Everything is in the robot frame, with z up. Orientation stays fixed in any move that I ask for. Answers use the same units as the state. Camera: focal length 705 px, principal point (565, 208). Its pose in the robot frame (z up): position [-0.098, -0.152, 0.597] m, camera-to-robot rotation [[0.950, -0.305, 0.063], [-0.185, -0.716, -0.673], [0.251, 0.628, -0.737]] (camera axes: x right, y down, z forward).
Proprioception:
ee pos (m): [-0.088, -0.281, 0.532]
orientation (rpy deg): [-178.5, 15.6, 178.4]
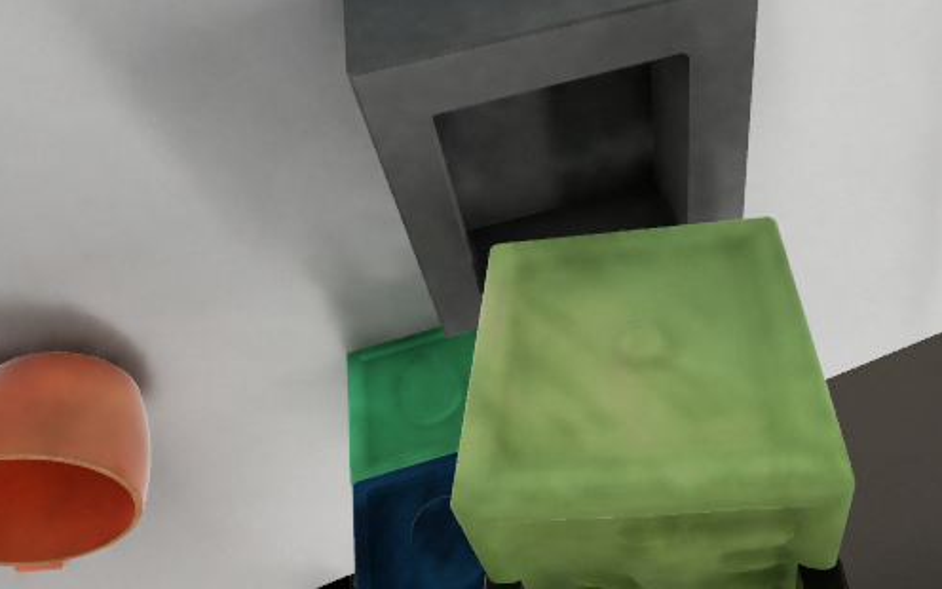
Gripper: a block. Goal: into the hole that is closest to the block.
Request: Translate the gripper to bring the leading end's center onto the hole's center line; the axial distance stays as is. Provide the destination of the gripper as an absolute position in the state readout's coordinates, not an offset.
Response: [-0.092, -0.266, 0.532]
